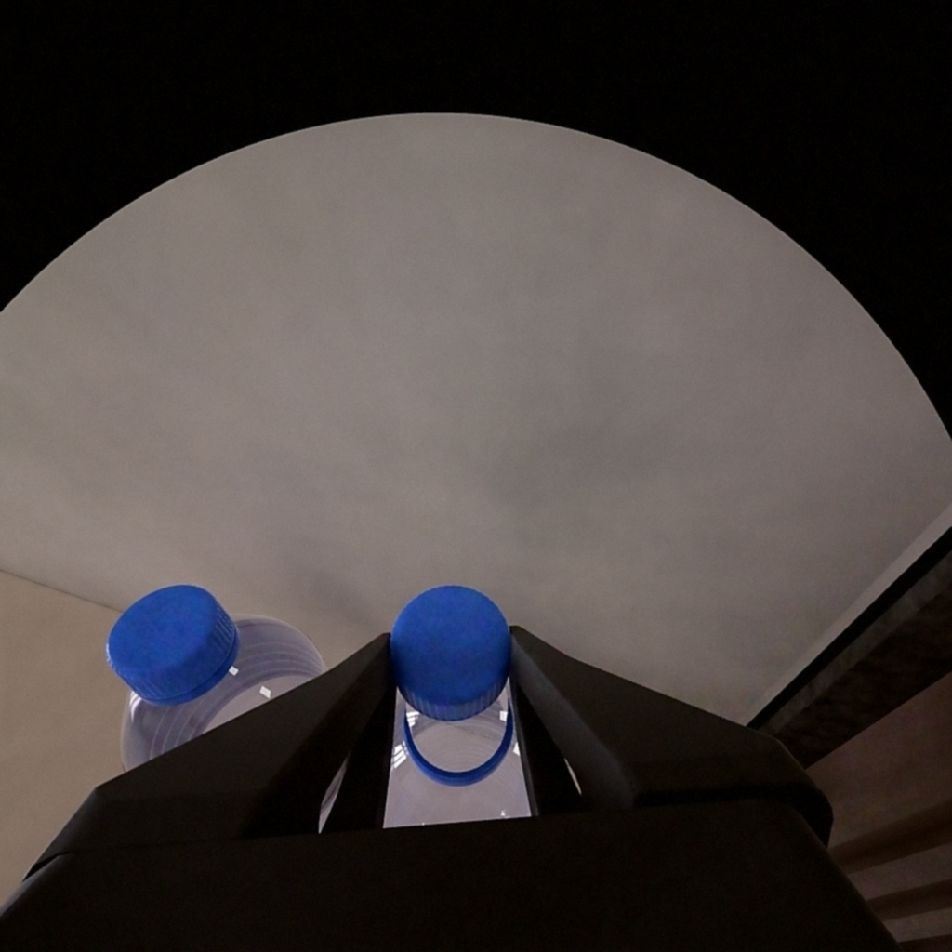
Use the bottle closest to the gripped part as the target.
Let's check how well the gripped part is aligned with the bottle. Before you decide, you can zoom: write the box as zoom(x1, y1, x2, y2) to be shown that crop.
zoom(330, 520, 630, 820)
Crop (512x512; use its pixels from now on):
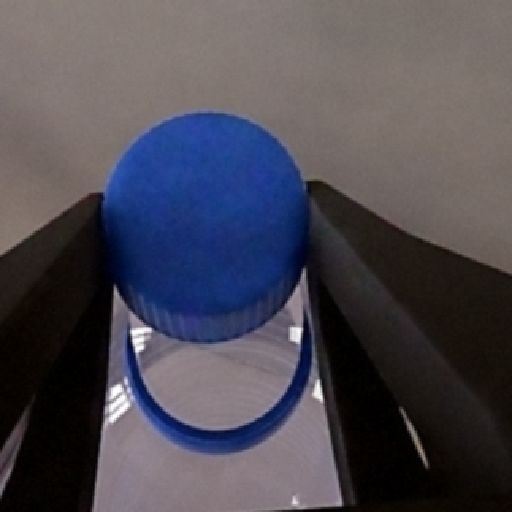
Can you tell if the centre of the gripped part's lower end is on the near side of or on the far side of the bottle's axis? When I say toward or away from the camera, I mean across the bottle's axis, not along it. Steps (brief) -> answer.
Leading end at (207, 235), bottle at (216, 310)
Gap along the axis ≈ 8.2 mm
Pushed straight on, it lands at (209, 260)
Its miss has a component of 50.1 px to the far side
Scale that way ≈ 6.6 px/mm
Offset = 50.1 / 6.6 = 7.6 mm
So: Far side
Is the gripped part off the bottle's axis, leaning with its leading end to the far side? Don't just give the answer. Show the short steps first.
Leading end at (207, 235)
10 mm back along its center line: (205, 211)
If it were straight, that would be at (205, 202)
The difference has a component of 8.4 px to the near side
At about 6.69 px/mm, that's 8.4 / 6.69 = 1.3 mm
Its top leans asin(1.3 / 10) = 7° that way, so its leading end points to the far side
So: Yes
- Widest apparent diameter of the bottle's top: 179 px
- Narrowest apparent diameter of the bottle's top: 170 px
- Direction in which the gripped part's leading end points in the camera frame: [-0.01, 0.63, 0.77]
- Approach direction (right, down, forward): [0.00, 0.73, 0.69]
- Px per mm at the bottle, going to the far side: 6.9
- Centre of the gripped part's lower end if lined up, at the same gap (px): (215, 286)
